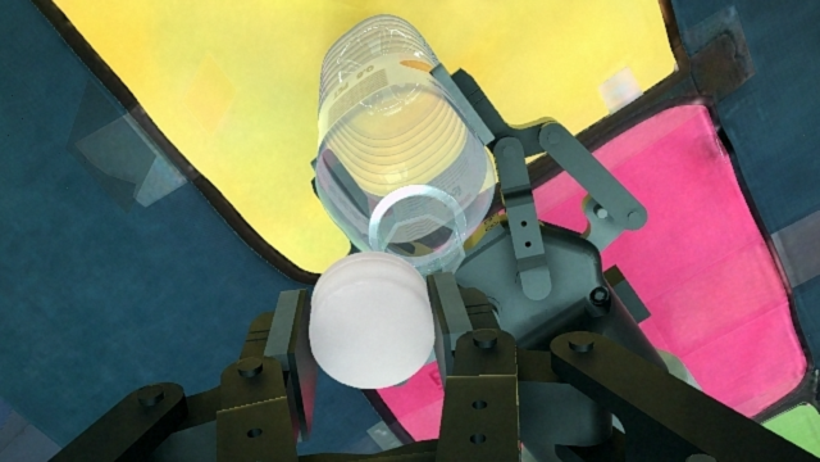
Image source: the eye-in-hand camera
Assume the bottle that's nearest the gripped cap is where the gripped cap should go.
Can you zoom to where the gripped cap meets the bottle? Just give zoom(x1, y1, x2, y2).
zoom(170, 70, 520, 420)
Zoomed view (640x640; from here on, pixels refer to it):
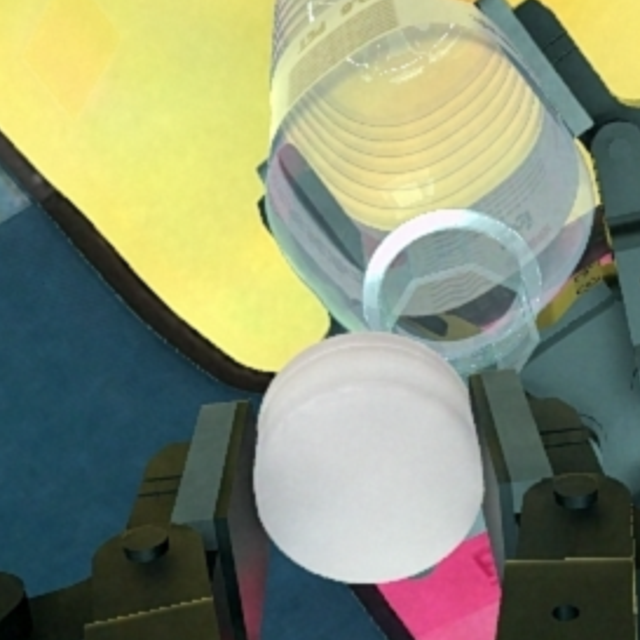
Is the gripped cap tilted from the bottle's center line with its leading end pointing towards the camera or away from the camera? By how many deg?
4 degrees away
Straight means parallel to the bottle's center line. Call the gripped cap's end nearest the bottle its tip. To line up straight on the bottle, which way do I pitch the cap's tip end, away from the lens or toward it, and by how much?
Toward the lens, 4°
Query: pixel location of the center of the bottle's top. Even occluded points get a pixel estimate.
(461,335)
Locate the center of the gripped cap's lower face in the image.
(366,429)
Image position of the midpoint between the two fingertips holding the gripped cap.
(368,467)
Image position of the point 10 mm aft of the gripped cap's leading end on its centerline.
(368,464)
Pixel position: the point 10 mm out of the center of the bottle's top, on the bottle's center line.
(468,365)
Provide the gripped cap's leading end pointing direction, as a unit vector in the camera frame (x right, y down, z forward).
[-0.07, -0.39, 0.92]
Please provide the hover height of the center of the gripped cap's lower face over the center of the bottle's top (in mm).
27
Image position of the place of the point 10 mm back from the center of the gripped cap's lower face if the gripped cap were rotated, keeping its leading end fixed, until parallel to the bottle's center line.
(370,468)
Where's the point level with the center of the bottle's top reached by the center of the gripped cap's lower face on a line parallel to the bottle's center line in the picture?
(358,342)
